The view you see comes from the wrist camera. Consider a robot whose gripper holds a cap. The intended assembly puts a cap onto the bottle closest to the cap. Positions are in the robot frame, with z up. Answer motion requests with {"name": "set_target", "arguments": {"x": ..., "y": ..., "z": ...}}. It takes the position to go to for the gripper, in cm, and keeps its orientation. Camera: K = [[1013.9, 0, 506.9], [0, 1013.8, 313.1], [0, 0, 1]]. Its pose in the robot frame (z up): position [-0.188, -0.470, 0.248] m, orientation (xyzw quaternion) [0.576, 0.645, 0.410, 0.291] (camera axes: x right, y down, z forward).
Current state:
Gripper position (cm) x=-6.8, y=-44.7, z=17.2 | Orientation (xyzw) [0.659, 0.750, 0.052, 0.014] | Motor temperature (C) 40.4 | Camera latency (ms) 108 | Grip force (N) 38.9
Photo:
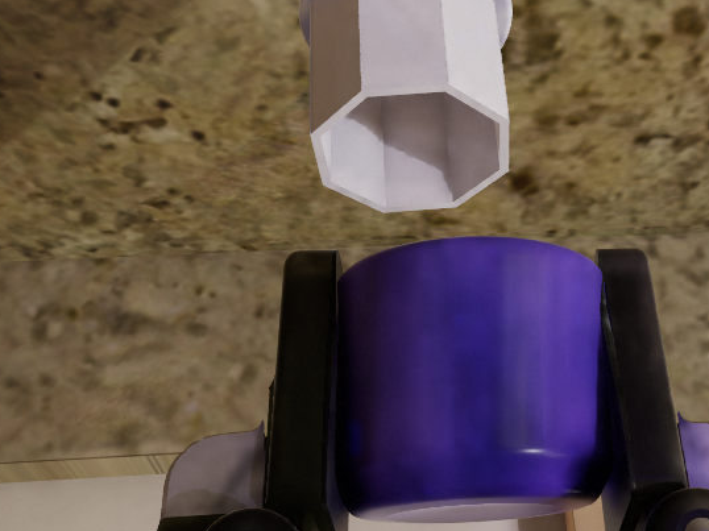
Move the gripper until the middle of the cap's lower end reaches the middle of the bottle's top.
{"name": "set_target", "arguments": {"x": -6.3, "y": -45.3, "z": 14.6}}
